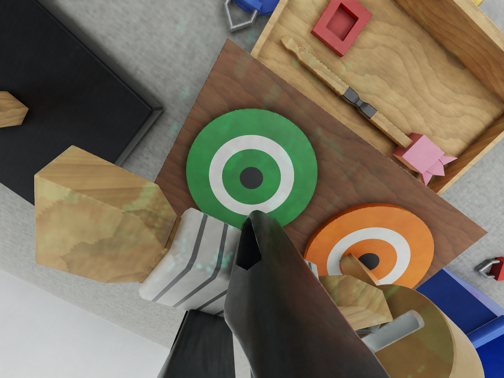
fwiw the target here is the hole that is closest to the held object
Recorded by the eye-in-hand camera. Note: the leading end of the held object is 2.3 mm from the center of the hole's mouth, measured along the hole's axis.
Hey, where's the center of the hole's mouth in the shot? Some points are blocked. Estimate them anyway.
(387, 334)
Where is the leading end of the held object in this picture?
(374, 329)
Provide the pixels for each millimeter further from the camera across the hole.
3.4
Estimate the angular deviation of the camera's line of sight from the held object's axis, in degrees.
33 degrees
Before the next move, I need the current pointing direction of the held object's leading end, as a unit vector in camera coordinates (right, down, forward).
[0.82, 0.45, 0.35]
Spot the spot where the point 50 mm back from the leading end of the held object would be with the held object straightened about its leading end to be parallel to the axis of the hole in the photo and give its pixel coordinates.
(269, 244)
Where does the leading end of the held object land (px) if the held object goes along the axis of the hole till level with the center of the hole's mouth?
(378, 332)
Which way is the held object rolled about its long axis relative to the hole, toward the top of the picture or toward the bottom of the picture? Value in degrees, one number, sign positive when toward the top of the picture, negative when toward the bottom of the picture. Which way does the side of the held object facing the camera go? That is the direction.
-17
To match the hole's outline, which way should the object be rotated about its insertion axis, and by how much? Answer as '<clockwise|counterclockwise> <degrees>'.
counterclockwise 17
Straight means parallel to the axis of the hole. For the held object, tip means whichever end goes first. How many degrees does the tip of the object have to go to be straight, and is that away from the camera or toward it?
5°, toward the camera
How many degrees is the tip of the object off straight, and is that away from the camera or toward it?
5°, away from the camera
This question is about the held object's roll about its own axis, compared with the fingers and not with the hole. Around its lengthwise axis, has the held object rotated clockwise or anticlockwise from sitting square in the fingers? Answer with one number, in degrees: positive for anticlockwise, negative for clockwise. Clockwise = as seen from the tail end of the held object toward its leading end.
-18
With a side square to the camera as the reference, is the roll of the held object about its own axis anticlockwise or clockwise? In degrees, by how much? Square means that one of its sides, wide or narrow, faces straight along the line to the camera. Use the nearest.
Anticlockwise, 28 degrees
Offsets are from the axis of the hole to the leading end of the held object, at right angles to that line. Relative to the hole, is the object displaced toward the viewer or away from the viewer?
Away from the viewer
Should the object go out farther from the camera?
No
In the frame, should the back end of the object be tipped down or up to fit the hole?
up
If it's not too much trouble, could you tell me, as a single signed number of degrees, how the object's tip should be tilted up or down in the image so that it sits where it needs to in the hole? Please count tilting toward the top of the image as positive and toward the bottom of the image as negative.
-12°
